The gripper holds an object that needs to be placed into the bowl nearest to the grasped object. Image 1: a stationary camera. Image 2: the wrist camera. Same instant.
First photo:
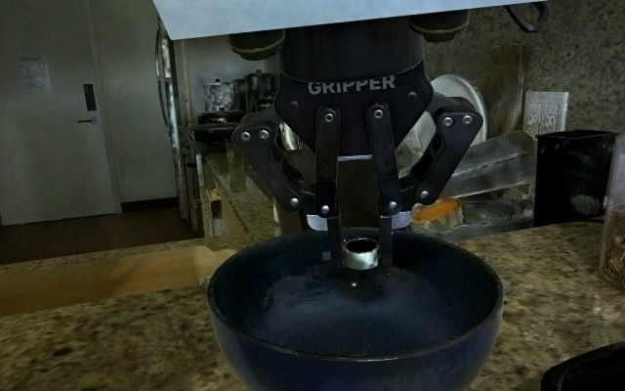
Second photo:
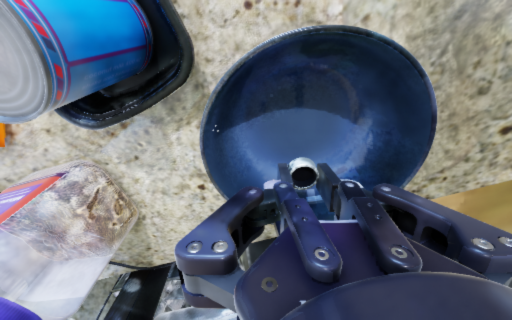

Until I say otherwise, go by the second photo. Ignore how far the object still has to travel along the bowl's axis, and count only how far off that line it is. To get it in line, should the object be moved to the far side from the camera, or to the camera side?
To the camera side, 7 mm.

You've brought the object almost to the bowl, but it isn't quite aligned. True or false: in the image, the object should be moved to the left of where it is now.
False

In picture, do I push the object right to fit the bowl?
Yes

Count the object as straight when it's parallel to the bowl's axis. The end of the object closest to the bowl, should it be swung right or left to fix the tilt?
It should be swung right.

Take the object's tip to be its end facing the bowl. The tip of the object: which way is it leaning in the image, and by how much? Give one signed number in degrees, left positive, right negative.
4°

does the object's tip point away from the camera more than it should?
yes

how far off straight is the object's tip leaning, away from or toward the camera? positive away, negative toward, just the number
+4°
